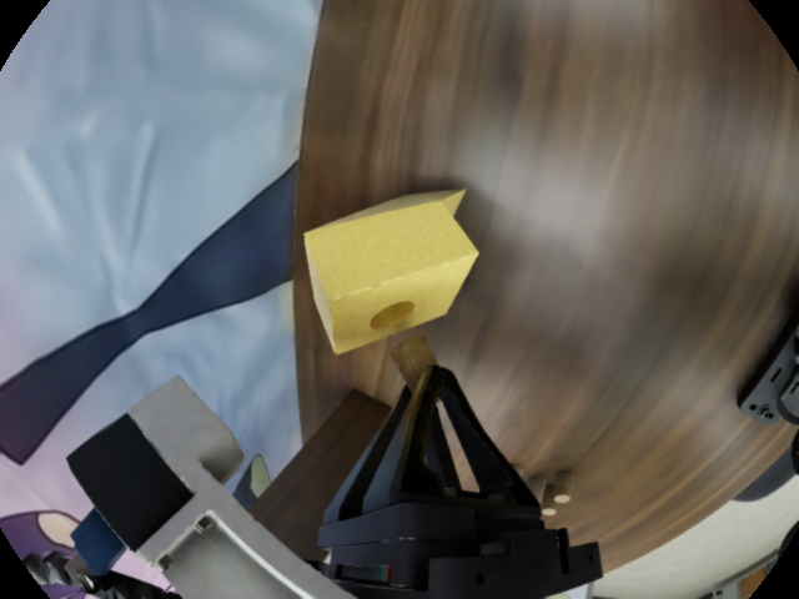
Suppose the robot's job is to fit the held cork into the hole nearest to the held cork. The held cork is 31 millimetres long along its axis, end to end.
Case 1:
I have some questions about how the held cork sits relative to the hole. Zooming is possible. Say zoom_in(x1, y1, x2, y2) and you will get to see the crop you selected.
zoom_in(330, 290, 460, 420)
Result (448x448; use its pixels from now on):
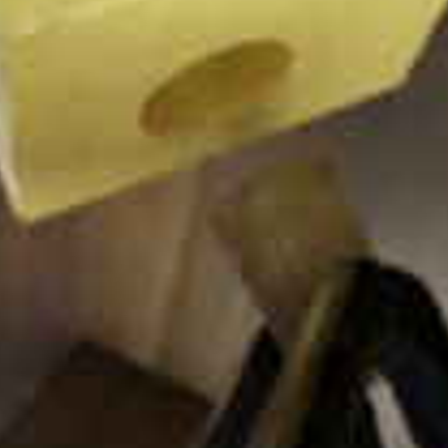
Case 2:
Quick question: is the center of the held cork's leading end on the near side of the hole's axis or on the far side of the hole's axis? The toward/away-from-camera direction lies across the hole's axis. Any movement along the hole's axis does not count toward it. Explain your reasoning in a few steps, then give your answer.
Leading end at (271, 195), hole at (217, 89)
Gap along the axis ≈ 13.5 mm
Pushed straight in, it lands at (232, 118)
Its miss has a component of 32.2 px to the far side
Scale that way ≈ 2.52 px/mm
Offset = 32.2 / 2.52 = 12.8 mm
So: far side
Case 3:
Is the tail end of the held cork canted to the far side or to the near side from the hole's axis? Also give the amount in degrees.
5 degrees to the near side
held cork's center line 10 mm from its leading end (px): (301, 253)
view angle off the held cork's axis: 69 degrees
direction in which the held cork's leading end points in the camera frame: [-0.41, -0.77, 0.48]
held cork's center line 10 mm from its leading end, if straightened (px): (302, 254)
